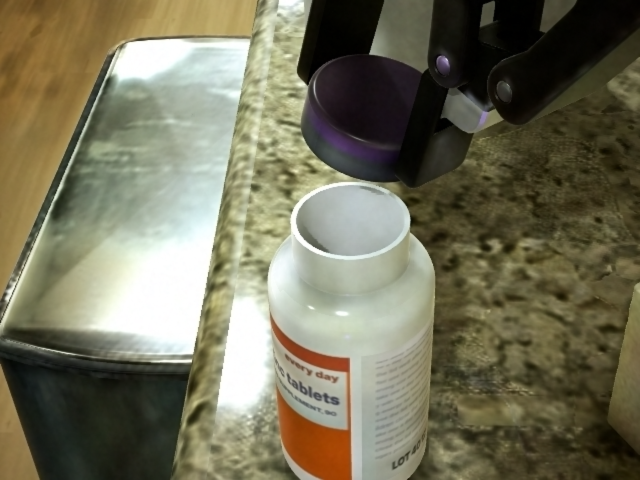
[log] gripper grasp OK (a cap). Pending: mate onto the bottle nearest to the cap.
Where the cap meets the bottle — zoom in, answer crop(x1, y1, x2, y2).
crop(250, 30, 550, 330)
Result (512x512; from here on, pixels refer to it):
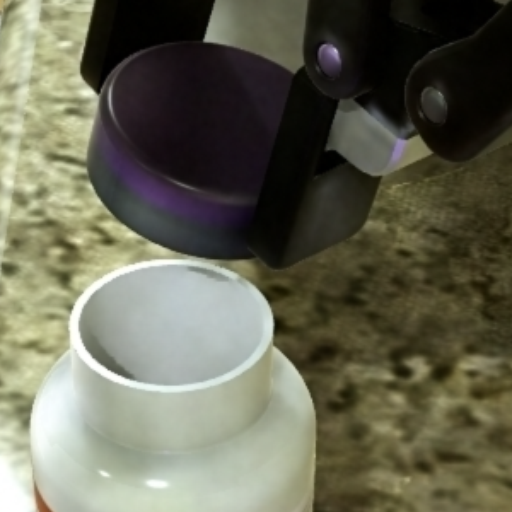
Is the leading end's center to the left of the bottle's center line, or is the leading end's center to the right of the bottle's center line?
Right
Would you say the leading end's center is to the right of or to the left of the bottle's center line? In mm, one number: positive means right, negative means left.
5.5
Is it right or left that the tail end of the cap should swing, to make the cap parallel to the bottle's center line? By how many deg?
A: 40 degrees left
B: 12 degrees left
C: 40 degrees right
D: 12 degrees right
B
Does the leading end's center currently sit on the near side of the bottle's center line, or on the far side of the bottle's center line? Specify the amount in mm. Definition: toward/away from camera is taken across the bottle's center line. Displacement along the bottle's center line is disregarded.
Far side, 13.5 mm
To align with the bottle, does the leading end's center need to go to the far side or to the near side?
Near side
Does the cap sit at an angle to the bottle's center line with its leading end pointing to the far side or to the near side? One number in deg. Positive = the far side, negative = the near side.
5
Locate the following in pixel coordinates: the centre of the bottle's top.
(171, 322)
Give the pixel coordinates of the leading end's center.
(203, 178)
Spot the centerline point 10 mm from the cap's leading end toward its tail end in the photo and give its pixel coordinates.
(216, 131)
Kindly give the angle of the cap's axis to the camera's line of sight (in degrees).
50 degrees
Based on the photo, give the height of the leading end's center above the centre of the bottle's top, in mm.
19.7 mm
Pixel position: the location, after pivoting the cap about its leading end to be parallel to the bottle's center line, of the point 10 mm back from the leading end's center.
(203, 127)
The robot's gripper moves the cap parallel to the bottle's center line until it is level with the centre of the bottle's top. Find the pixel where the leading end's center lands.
(203, 271)
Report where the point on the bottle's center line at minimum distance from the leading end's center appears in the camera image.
(169, 228)
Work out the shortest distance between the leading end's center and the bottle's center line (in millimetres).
14.6 mm
